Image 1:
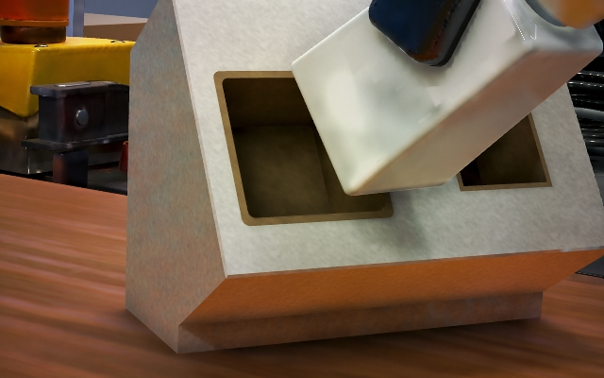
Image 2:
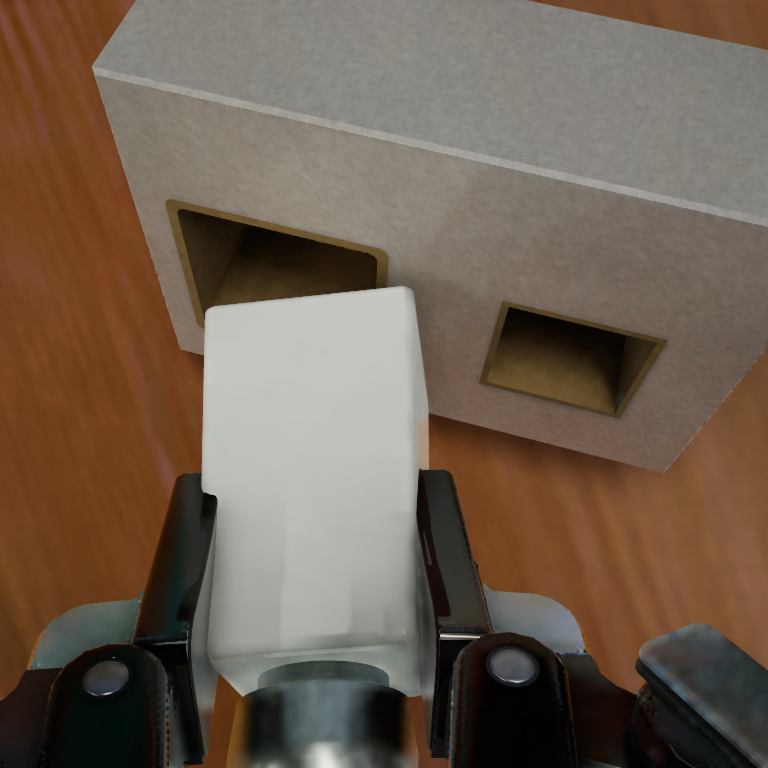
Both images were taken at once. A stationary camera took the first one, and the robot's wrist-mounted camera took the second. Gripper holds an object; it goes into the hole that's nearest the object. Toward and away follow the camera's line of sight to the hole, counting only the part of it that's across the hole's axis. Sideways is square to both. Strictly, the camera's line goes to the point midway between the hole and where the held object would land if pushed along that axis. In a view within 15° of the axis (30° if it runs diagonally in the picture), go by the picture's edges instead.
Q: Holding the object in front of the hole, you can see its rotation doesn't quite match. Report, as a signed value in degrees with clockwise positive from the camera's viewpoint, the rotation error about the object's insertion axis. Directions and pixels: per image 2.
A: -10 degrees
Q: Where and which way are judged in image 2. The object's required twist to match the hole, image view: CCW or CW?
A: CW
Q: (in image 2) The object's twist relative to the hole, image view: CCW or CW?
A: CCW
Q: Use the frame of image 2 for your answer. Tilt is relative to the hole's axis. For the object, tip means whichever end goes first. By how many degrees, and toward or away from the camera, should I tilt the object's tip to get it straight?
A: 9 degrees, toward the camera.
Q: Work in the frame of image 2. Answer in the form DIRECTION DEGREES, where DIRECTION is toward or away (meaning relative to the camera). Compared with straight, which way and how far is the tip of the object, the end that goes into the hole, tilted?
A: away 9
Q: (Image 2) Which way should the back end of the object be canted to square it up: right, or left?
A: It should be canted left.
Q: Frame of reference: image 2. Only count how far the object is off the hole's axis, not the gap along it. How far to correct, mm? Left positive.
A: 12 mm
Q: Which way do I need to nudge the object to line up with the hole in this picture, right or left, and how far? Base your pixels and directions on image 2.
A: Left, 12 mm
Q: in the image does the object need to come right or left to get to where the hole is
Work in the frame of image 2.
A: left
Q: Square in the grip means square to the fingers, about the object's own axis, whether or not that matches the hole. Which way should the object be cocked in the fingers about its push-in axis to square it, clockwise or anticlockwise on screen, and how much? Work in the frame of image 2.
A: clockwise, 9°
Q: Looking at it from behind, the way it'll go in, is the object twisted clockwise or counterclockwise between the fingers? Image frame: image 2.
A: counterclockwise
